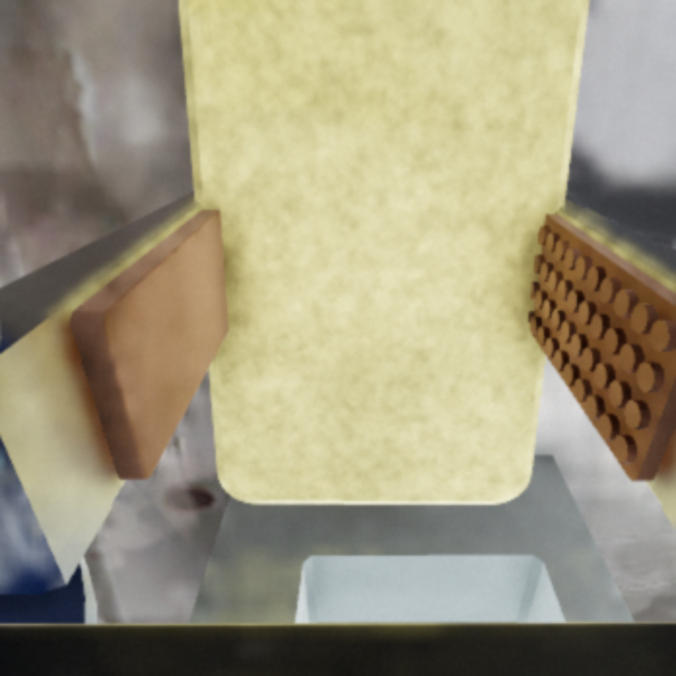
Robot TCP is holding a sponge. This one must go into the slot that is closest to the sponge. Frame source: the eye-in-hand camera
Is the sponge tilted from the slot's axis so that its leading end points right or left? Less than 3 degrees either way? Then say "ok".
ok
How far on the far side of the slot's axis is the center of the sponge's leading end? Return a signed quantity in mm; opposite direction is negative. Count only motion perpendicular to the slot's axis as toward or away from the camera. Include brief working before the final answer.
Leading end at x=373, y=481, slot at x=427, y=595
Gap along the axis ≈ 35.7 mm
Pushed straight in, it lands at x=372, y=584
Its miss has a component of 5.2 px away from the camera
Scale that way ≈ 3.66 px/mm
Offset = 5.2 / 3.66 = 1.4 mm
=> +1.4
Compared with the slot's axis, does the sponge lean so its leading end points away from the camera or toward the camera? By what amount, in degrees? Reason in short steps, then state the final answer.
If it were straight, the sponge would be seen about 45° from end-on
It's seen about 59° from end-on
Its rear end leans 59 - 45 = 14° away from the camera, so its leading end points toward the camera
=> 14 degrees toward
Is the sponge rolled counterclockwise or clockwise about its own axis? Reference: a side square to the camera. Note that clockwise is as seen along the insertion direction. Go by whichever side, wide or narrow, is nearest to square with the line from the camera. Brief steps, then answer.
Across its leading end, its midline runs from x=243, y=480 to x=502, y=481
Square to the camera, that would run from x=244, y=478 to x=504, y=484
So it's rolled about 2° counterclockwise
=> Counterclockwise
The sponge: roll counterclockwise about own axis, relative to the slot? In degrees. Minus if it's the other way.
+1
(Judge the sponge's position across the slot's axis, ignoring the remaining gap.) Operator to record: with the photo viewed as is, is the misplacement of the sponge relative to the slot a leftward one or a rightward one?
Leftward
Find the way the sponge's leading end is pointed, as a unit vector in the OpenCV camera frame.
[-0.01, 0.96, 0.28]
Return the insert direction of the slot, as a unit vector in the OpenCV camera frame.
[-0.01, 0.87, 0.49]
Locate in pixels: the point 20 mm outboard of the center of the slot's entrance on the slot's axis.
x=433, y=541
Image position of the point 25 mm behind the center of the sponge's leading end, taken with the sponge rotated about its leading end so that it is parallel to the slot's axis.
x=375, y=385
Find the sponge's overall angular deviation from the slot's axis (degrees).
13
